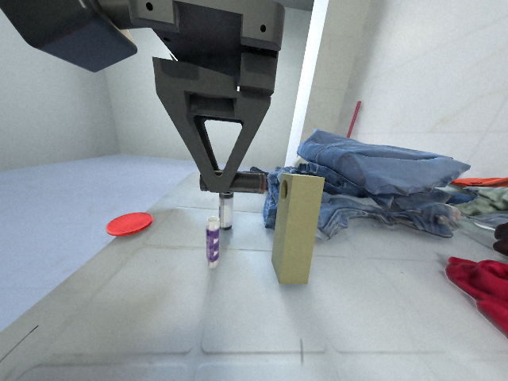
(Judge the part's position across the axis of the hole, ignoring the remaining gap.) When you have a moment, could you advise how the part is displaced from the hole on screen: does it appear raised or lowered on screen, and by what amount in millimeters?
Raised, 4.6 mm
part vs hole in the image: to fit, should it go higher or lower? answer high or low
low
